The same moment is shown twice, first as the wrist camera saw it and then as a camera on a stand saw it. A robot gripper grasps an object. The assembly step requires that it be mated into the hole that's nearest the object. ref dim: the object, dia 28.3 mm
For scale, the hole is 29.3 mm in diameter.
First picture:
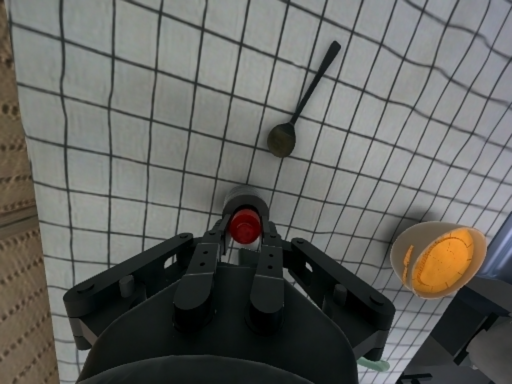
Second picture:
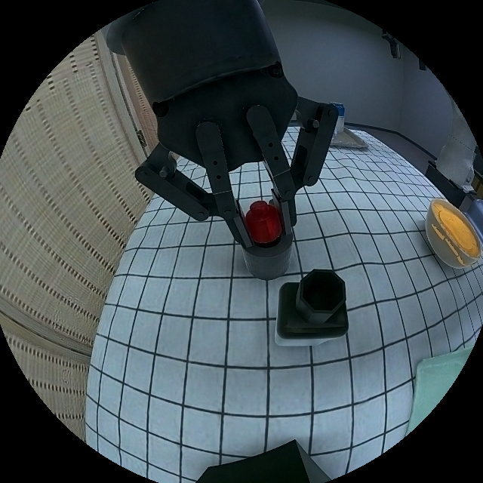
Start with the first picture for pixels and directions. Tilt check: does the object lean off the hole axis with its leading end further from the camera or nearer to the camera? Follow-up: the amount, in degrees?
Further, 11 deg
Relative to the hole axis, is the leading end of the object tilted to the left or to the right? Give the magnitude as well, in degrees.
Right, 6 deg
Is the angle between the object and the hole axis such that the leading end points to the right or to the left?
Right
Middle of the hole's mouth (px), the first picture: [246, 217]
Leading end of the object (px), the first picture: [246, 222]
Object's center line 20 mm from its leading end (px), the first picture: [245, 229]
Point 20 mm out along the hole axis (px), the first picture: [247, 226]
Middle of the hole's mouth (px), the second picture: [266, 235]
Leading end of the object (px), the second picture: [266, 232]
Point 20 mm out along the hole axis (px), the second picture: [265, 220]
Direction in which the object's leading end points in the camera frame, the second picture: [0.31, 0.72, 0.62]
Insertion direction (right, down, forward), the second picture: [0.15, 0.64, 0.75]
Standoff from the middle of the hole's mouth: 7.6 mm
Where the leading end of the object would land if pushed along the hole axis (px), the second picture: [266, 237]
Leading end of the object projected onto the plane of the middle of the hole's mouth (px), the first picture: [245, 219]
